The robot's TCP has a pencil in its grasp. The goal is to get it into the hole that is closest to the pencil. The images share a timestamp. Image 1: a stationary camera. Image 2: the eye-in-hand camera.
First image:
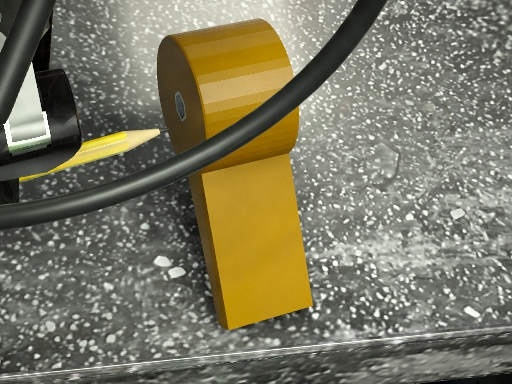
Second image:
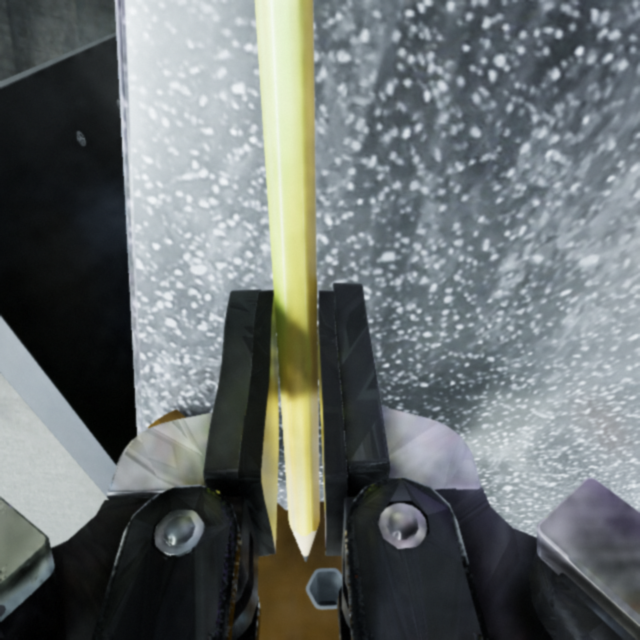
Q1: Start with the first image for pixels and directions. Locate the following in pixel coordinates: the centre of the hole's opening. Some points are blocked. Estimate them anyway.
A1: [180, 106]
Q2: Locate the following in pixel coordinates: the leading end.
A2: [168, 128]
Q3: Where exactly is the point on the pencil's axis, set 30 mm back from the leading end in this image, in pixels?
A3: [85, 152]
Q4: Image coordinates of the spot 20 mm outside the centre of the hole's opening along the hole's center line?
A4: [125, 118]
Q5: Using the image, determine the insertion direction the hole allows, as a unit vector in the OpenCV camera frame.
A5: [0.92, -0.23, 0.33]
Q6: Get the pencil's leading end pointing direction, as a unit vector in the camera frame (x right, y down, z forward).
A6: [0.93, -0.29, 0.24]
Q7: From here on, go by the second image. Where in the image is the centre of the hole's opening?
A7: [327, 588]
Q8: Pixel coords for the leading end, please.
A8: [305, 560]
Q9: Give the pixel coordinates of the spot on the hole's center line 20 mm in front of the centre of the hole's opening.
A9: [326, 549]
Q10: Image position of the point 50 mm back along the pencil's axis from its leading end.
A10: [300, 414]
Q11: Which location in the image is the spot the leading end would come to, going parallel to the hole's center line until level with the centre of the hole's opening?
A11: [306, 571]
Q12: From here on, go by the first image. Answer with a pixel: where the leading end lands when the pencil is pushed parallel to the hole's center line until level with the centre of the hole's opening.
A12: [184, 125]
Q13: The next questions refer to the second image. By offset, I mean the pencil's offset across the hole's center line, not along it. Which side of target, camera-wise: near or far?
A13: Far.
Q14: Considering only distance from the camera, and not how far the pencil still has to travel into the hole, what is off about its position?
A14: It is too far from the camera
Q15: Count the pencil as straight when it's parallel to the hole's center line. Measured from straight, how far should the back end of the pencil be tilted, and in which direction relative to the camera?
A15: 6°, toward the camera
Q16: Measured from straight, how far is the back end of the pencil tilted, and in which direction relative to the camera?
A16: 6°, away from the camera
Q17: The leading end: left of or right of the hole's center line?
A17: Left
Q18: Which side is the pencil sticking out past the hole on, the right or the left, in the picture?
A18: left
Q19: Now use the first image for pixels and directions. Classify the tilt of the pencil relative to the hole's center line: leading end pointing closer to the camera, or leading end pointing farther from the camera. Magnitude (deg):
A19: Closer, 5 degrees
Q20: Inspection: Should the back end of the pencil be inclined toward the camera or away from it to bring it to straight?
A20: The back end should be inclined 5° toward the camera.
